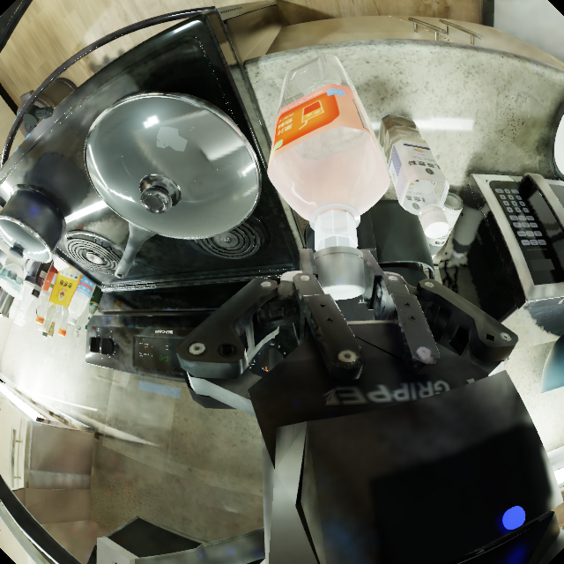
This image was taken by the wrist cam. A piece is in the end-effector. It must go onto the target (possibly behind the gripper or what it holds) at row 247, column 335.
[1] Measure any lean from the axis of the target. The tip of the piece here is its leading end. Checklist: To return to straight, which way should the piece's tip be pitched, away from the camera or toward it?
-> The tip should be pitched 10° away from the camera.

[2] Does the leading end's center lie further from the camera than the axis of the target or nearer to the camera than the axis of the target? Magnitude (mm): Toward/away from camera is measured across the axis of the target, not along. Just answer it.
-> Further, 3 mm

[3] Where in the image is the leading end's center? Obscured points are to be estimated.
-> [336, 256]

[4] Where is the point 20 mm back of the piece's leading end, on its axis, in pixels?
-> [339, 287]

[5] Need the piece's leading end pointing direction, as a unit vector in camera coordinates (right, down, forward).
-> [0.00, -0.94, 0.34]

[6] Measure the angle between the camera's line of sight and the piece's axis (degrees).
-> 65°

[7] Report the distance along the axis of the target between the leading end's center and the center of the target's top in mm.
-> 5 mm

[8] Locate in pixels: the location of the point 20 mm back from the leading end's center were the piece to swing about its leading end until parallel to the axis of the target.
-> [338, 285]

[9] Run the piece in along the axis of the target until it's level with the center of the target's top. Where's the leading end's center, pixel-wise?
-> [336, 250]

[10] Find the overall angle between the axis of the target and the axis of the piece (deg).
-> 10°
